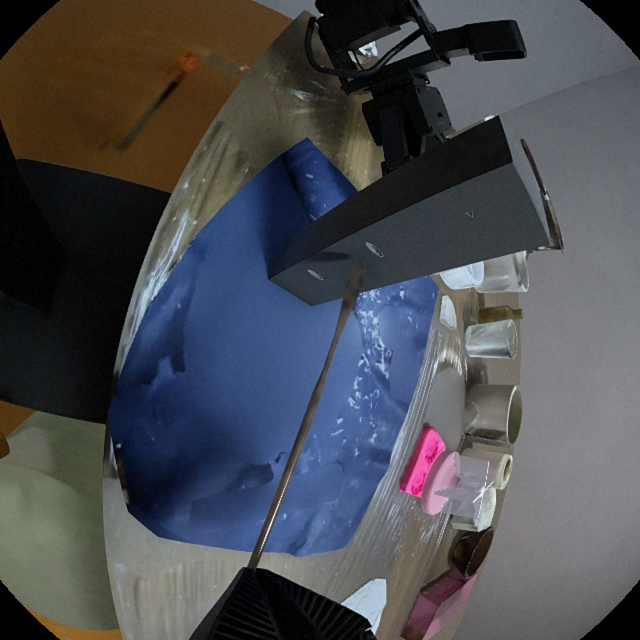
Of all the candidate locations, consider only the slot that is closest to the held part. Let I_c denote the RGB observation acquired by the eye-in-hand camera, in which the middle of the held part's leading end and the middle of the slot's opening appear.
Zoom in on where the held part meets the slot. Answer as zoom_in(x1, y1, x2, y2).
zoom_in(320, 220, 430, 330)
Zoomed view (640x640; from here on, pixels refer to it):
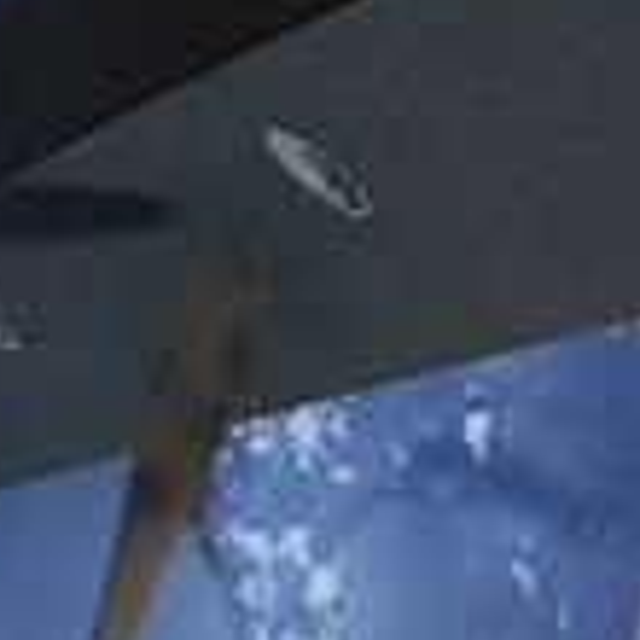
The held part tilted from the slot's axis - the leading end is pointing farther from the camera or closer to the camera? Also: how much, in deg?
farther, 1 degree
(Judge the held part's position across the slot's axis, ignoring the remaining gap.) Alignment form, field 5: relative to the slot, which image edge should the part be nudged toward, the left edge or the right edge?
Right edge
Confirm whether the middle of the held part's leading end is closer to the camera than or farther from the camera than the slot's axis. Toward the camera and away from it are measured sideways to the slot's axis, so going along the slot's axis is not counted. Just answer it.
farther
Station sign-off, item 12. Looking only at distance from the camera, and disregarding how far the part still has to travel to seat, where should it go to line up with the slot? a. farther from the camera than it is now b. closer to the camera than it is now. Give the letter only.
b
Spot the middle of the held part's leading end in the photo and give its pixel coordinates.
(244, 241)
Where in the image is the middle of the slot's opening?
(319, 174)
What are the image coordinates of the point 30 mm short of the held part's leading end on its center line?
(146, 540)
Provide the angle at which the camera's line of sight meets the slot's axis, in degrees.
53 degrees
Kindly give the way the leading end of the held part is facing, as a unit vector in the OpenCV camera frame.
[0.32, -0.88, 0.36]
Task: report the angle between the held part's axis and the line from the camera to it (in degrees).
55 degrees
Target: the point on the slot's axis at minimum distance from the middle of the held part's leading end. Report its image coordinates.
(306, 216)
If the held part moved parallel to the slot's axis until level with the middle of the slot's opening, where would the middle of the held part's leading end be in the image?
(257, 200)
